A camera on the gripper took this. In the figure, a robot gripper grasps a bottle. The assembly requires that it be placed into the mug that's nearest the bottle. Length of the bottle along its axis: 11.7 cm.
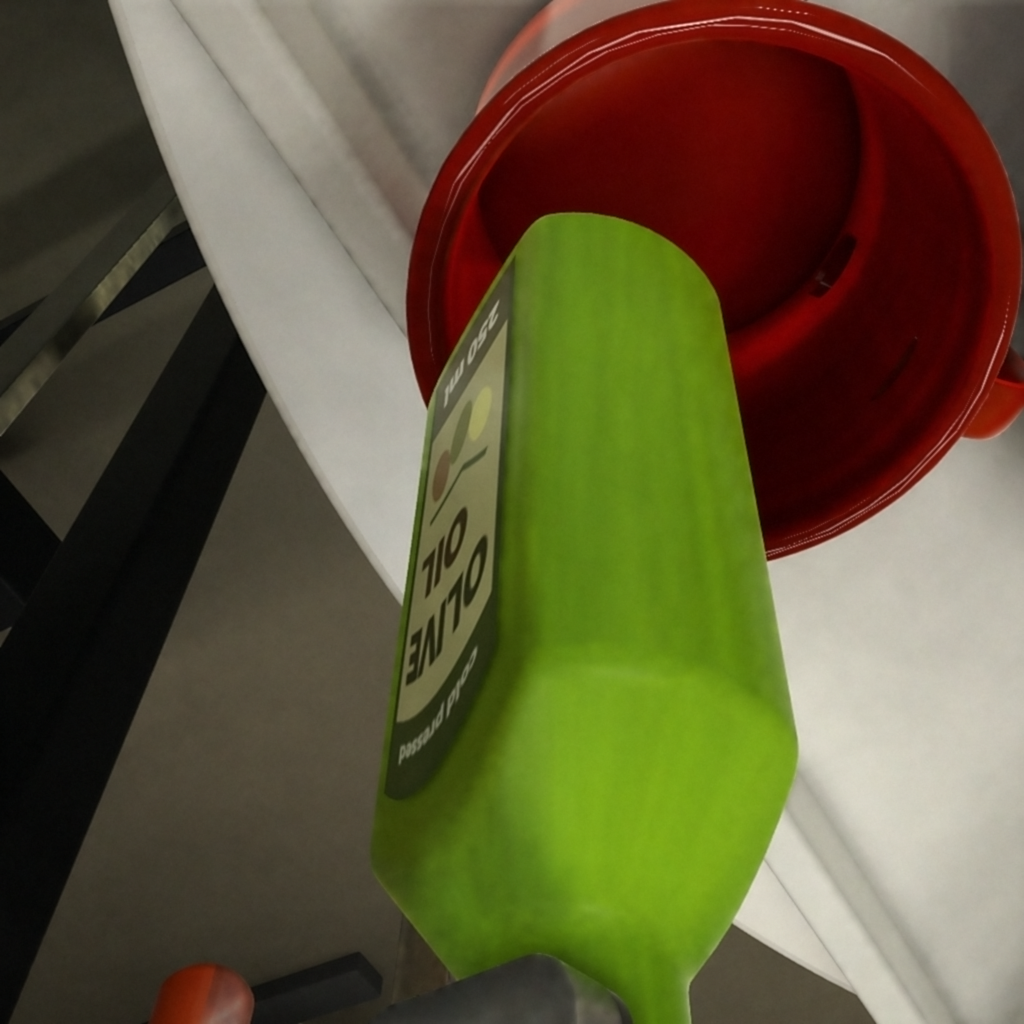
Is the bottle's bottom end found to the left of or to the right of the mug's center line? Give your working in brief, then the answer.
Leading end at (567, 351), mug at (705, 325)
Gap along the axis ≈ 13.1 mm
Pushed straight in, it lands at (565, 313)
Its miss has a component of 136.2 px left
Scale that way ≈ 6.77 px/mm
Offset = 136.2 / 6.77 = 20.1 mm
Answer: Left

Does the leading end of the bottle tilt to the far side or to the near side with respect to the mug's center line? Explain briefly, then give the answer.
If it were straight, the bottle would be seen about 25° from end-on
It's seen about 33° from end-on
Its rear end leans 33 - 25 = 8° to the far side, so its leading end points to the near side
Answer: Near side

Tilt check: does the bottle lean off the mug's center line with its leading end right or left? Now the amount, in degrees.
2 degrees right

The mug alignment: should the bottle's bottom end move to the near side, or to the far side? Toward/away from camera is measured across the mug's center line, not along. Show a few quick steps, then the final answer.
Leading end at (567, 351), mug at (705, 325)
Gap along the axis ≈ 13.1 mm
Pushed straight in, it lands at (565, 313)
Its miss has a component of 37.4 px to the near side
Scale that way ≈ 6.2 px/mm
Offset = 37.4 / 6.2 = 6.0 mm
Answer: Far side
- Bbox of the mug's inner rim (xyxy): [434, 34, 987, 552]
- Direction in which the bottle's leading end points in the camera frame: [0.03, -0.66, 0.75]
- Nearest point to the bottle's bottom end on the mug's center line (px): (716, 363)
